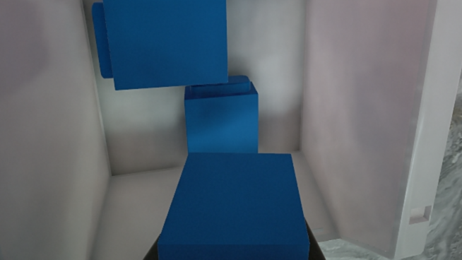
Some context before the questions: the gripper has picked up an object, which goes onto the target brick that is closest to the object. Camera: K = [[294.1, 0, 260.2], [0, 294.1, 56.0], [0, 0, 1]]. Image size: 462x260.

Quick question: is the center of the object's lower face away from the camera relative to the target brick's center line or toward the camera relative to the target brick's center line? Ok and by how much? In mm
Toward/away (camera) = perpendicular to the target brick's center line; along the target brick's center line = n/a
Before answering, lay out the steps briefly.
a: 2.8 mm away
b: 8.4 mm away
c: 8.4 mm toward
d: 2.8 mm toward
Leading end at (239, 202), target brick at (223, 136)
Gap along the axis ≈ 37.7 mm
Pushed straight on, it lands at (227, 141)
Its miss has a component of 5.5 px away from the camera
Scale that way ≈ 1.95 px/mm
Offset = 5.5 / 1.95 = 2.8 mm
Final answer: a
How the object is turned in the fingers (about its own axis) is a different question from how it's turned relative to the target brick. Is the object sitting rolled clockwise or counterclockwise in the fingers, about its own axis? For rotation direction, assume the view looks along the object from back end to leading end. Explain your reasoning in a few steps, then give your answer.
Across its leading end, its midline runs from (190, 202) to (287, 203)
Square in the fingers, that would run from (190, 203) to (287, 202)
So it's rolled about 2° clockwise
Final answer: clockwise
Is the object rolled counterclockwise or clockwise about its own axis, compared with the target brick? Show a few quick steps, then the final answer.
Across its leading end, its midline runs from (190, 202) to (287, 203)
Matched to the target brick, that would run from (190, 203) to (287, 202)
So it's rolled about 2° clockwise
Final answer: clockwise
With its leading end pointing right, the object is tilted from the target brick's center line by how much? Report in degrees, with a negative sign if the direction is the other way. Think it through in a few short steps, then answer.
Leading end at (239, 202)
10 mm back along its center line: (237, 228)
If it were straight, that would be at (244, 227)
The difference has a component of 6.3 px left
At about 3.41 px/mm, that's 6.3 / 3.41 = 1.8 mm
Its back end leans asin(1.8 / 10) = 10° that way, so its leading end points right
Final answer: 10
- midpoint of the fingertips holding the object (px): (238, 225)
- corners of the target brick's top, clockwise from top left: (183, 99), (259, 93), (258, 169), (189, 178)
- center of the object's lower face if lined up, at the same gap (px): (234, 197)
